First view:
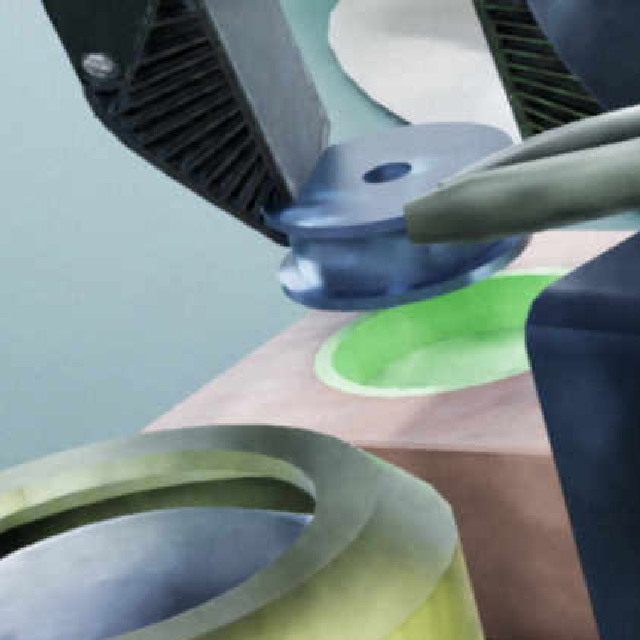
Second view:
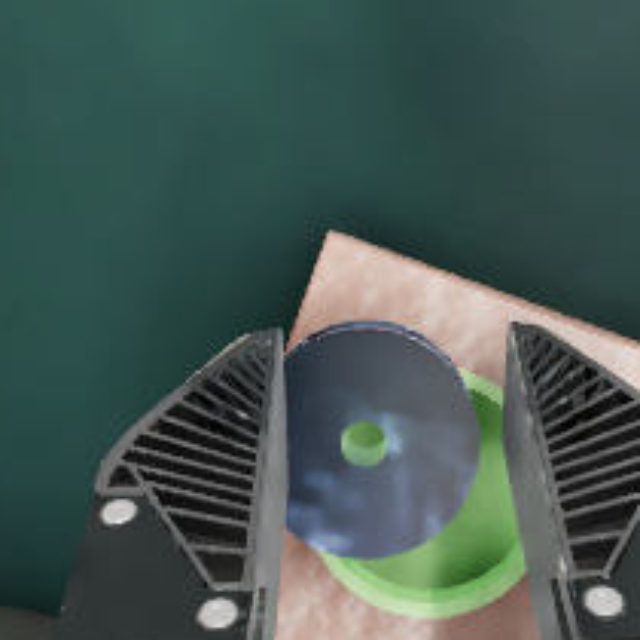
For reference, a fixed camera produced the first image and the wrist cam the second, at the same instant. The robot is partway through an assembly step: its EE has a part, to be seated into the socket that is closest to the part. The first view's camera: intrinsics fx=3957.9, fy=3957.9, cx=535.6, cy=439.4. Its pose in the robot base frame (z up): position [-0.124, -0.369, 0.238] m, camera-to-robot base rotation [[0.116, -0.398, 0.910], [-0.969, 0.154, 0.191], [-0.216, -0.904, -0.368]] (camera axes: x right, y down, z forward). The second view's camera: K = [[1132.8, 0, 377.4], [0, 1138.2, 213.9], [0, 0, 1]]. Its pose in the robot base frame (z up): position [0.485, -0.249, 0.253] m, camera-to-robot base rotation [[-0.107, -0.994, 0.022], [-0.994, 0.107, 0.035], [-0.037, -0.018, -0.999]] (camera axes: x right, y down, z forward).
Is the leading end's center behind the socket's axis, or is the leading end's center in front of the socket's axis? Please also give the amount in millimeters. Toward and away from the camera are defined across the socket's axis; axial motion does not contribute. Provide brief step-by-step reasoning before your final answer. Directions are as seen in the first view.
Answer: The first view: leading end at (407, 255), socket at (468, 330)
The second view: leading end at (366, 427), socket at (427, 491)
Let g be the gap along the axis, d the offset away from the first view's camera, and s the offset to the right in the first view
s ≈ -6.5 mm
In the first view it looks 13.6 mm out along the axis: 0.94 g + 0.34 d = 13.6
In the second view it looks -11.8 mm out along the axis: 0.22 g - 0.93 d - 0.29 s = -11.8
Solving: g = 8.4 mm, d = 16.7 mm
=> Behind, 16.7 mm

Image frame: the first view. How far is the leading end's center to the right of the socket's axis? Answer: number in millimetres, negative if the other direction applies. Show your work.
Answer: Leading end at (407, 255), socket at (468, 330)
Gap along the axis ≈ 8.4 mm
Pushed straight in, it lands at (419, 305)
Its miss has a component of 41.5 px to the left
Scale that way ≈ 6.42 px/mm
Offset = 41.5 / 6.42 = 6.5 mm
=> -6.5

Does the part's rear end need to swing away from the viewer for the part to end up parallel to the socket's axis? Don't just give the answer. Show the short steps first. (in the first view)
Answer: Leading end at (407, 255)
10 mm back along its center line: (393, 197)
If it were straight, that would be at (392, 196)
The difference has a component of 0.8 px toward the viewer
At about 1.96 px/mm, that's 0.8 / 1.96 = 0.4 mm
Its rear end leans asin(0.4 / 10) = 2° that way, so its leading end points away from the viewer
=> Yes

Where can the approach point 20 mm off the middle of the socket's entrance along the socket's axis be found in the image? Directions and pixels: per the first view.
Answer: (439, 209)

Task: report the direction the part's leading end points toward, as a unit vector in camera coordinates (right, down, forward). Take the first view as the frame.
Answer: [0.21, 0.89, 0.41]

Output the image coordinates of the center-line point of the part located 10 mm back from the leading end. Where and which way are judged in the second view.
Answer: (365, 438)

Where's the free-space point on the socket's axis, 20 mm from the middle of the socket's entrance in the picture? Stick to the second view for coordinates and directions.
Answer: (428, 516)

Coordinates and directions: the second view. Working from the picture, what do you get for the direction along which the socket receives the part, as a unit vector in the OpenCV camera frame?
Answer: [0.04, 0.02, 1.00]

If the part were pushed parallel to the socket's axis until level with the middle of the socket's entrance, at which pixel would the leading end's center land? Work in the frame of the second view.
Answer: (368, 420)
